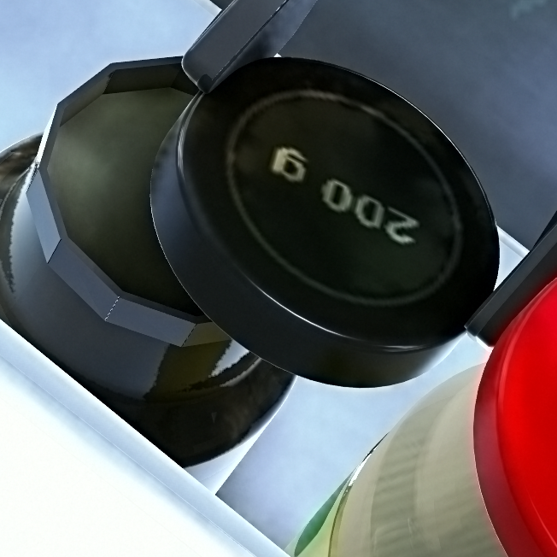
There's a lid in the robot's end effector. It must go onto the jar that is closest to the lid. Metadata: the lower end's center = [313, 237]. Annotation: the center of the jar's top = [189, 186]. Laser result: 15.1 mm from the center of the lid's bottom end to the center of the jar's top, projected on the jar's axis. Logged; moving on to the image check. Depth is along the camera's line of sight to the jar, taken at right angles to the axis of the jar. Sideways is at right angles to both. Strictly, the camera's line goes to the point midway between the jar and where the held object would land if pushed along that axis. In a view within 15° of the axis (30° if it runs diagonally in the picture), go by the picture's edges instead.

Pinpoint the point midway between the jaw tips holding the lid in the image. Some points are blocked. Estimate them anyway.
[317, 227]

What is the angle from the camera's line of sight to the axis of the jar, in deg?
35 degrees

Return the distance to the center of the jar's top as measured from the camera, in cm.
46.0 cm

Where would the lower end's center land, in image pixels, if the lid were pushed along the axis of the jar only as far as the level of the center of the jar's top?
[283, 279]

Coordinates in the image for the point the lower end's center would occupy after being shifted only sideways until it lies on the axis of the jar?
[216, 141]

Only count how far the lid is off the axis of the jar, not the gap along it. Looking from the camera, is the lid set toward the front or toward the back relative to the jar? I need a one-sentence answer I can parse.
It is set toward the front.

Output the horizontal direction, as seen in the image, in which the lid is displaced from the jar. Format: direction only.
right

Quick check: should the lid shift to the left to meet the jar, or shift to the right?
It should shift to the left.

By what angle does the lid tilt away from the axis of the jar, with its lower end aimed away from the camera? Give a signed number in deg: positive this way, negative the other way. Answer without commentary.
-10

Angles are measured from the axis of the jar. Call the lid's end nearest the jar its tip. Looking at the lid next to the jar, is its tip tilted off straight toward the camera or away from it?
Its tip is tilted off toward the camera.

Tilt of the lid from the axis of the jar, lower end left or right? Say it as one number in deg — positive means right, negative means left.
-2

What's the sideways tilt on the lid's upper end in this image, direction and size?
Right, 2°
